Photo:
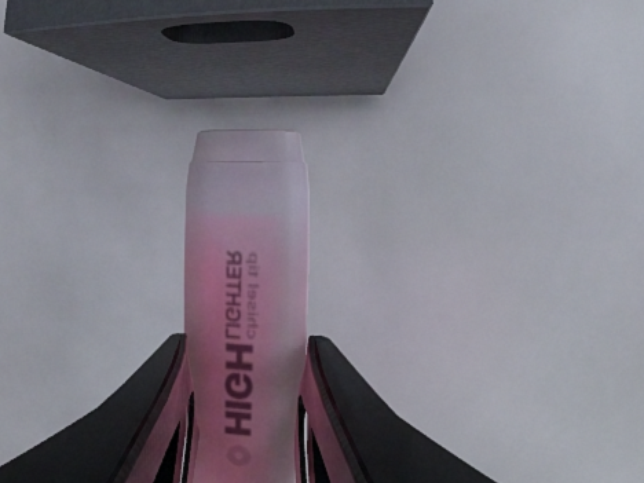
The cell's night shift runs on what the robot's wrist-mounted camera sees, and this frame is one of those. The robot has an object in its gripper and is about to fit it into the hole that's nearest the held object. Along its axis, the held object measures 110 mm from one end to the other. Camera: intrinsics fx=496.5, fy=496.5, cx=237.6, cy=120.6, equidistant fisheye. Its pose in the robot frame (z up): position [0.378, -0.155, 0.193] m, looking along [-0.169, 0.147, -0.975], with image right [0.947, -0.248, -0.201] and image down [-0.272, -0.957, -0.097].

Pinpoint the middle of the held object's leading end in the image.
(248, 131)
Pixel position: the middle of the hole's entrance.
(227, 32)
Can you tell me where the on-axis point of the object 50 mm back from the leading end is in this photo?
(244, 374)
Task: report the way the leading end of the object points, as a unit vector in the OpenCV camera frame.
[0.01, -0.99, 0.11]
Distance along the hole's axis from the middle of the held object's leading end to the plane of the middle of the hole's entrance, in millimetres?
20 mm
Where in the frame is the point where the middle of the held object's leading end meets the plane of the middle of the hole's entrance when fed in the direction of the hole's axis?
(248, 35)
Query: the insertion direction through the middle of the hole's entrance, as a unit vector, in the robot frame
[0.26, 0.97, 0.00]
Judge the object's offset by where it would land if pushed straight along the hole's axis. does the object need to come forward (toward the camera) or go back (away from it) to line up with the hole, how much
forward, 2 mm
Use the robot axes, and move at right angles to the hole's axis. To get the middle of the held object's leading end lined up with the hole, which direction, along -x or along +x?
-x
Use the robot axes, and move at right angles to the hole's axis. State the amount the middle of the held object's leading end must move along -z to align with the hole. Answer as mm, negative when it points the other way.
-2
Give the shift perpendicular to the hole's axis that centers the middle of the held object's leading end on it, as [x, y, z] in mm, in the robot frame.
[-3.7, 1.0, 2.4]
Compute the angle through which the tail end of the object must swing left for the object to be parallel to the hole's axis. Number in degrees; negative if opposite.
-1
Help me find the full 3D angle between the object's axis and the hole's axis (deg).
1°
